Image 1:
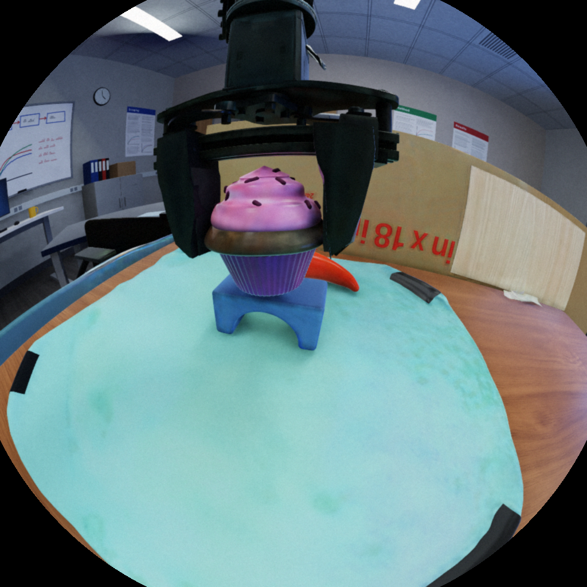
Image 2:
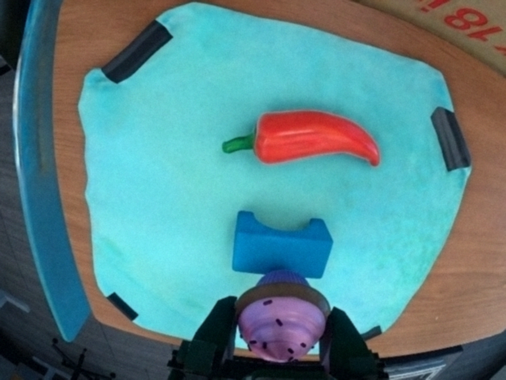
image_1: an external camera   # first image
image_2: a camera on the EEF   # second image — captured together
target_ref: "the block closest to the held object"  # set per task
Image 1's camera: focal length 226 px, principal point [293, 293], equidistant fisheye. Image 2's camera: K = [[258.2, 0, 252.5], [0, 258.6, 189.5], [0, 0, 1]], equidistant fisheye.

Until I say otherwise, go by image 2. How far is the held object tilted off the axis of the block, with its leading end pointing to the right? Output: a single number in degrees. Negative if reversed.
4
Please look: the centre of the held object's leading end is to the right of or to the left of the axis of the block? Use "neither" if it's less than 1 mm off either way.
left
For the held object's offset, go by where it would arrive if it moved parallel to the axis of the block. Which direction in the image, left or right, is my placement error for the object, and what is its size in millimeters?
Left, 1.5 mm
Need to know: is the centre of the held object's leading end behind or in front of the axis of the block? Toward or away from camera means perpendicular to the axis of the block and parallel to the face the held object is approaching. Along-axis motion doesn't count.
behind
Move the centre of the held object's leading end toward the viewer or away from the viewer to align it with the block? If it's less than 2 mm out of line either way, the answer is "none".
toward
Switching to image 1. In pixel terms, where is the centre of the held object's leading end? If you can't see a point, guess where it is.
[269, 280]
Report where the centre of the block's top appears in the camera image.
[272, 284]
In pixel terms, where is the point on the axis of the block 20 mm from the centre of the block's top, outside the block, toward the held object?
[274, 248]
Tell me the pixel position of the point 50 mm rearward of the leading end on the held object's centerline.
[264, 167]
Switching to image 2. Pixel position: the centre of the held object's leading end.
[282, 287]
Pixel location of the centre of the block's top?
[282, 258]
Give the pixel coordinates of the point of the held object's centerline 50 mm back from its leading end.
[280, 359]
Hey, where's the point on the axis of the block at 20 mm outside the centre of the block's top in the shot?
[284, 281]
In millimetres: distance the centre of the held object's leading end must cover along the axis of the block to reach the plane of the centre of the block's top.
9.7 mm
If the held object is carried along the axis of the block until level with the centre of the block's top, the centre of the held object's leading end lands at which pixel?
[281, 277]
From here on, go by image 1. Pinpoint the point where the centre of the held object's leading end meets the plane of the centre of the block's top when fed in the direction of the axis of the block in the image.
[269, 298]
